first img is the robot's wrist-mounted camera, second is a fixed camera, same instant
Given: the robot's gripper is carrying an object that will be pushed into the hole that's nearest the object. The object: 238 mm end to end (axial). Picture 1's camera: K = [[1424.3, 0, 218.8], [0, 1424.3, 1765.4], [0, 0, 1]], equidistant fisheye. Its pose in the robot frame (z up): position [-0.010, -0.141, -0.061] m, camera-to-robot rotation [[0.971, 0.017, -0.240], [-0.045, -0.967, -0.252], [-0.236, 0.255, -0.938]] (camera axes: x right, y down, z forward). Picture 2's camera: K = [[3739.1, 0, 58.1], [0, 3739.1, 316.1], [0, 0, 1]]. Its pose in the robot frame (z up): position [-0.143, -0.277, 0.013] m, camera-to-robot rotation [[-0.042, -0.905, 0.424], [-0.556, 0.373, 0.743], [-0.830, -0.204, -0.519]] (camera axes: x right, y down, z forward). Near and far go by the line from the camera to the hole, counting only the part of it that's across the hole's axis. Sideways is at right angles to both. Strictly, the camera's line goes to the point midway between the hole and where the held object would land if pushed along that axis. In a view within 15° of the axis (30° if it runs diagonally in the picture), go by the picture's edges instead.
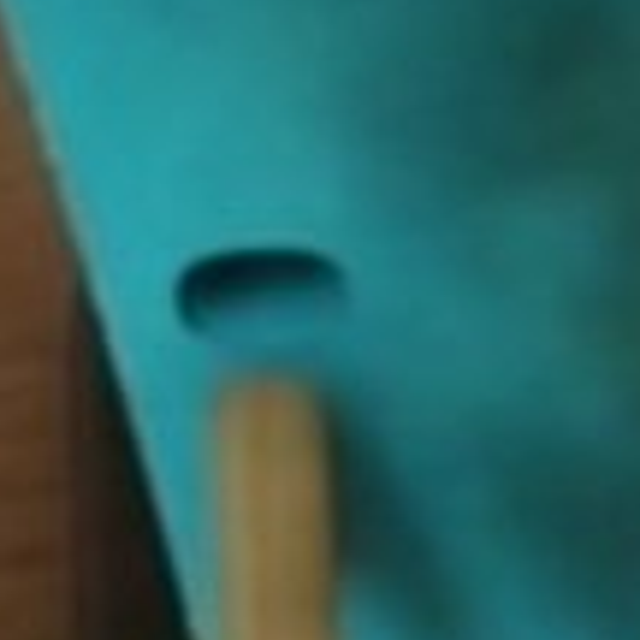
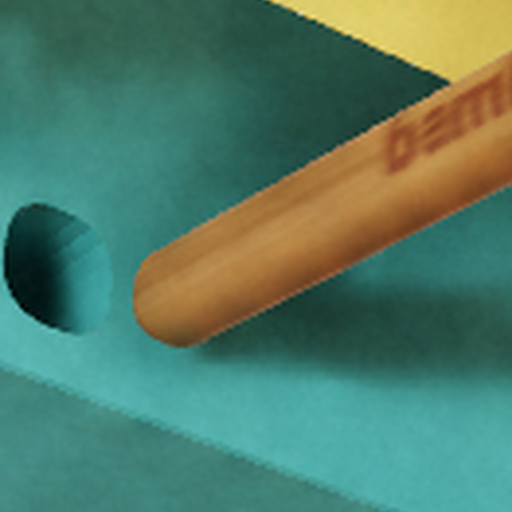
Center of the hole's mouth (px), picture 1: (261, 297)
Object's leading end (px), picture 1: (263, 391)
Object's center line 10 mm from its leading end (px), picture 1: (270, 506)
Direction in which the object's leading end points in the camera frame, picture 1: [-0.03, -0.95, -0.31]
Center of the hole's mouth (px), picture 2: (58, 269)
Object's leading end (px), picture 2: (160, 306)
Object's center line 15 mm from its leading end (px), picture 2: (289, 236)
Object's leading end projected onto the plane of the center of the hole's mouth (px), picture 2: (150, 313)
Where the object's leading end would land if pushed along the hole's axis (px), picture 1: (262, 377)
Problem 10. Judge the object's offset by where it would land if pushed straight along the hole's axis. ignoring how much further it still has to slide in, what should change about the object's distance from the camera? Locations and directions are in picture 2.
make it closer
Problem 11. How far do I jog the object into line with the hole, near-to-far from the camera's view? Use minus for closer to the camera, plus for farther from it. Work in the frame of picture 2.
-5.3 mm
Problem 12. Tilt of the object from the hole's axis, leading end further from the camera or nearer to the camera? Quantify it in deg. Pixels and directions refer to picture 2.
2 deg nearer
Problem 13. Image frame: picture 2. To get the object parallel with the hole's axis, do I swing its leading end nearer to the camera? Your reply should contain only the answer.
No
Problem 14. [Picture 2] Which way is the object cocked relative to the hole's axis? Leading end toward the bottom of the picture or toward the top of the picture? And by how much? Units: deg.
3 deg up
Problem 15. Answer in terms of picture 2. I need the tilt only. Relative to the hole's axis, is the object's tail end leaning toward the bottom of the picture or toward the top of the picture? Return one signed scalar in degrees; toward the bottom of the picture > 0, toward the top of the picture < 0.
3
